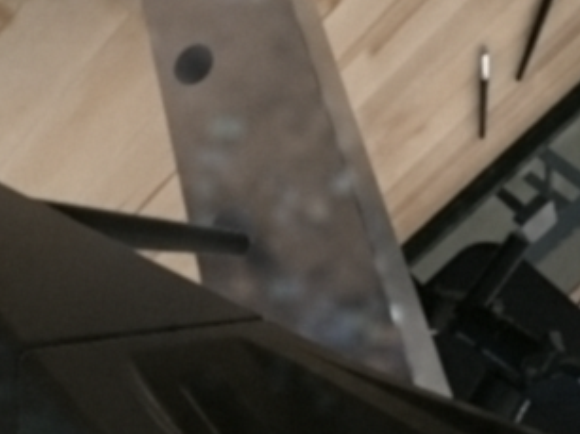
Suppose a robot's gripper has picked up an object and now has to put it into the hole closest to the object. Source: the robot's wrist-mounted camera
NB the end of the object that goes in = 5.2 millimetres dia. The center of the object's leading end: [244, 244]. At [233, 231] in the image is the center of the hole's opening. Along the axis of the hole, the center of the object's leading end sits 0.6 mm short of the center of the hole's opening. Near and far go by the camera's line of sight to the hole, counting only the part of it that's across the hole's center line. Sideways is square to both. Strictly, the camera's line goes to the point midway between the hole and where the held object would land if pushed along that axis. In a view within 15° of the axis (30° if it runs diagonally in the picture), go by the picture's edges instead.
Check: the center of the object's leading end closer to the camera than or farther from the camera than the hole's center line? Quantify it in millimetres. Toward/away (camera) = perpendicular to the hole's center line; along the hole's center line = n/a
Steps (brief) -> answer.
Leading end at [244, 244], hole at [233, 231]
Gap along the axis ≈ 0.6 mm
Pushed straight in, it lands at [245, 244]
Its miss has a component of 17.1 px closer to the camera
Scale that way ≈ 4.51 px/mm
Offset = 17.1 / 4.51 = 3.8 mm
=> 3.8 mm closer
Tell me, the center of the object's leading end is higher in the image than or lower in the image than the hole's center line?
lower
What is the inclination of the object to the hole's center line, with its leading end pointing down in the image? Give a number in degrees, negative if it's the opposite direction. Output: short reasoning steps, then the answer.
Leading end at [244, 244]
30 mm back along its center line: [152, 234]
If it were straight, that would be at [167, 205]
The difference has a component of 33.0 px down in the image
At about 6.41 px/mm, that's 33.0 / 6.41 = 5.1 mm
Its rear end leans asin(5.1 / 30) = 10° that way, so its leading end points up in the image
=> -10
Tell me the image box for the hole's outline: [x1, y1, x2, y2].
[210, 206, 256, 255]
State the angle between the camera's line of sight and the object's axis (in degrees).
29
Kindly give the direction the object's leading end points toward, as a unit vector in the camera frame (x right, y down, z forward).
[0.56, 0.09, 0.82]
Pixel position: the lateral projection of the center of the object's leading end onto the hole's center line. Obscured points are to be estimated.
[232, 230]
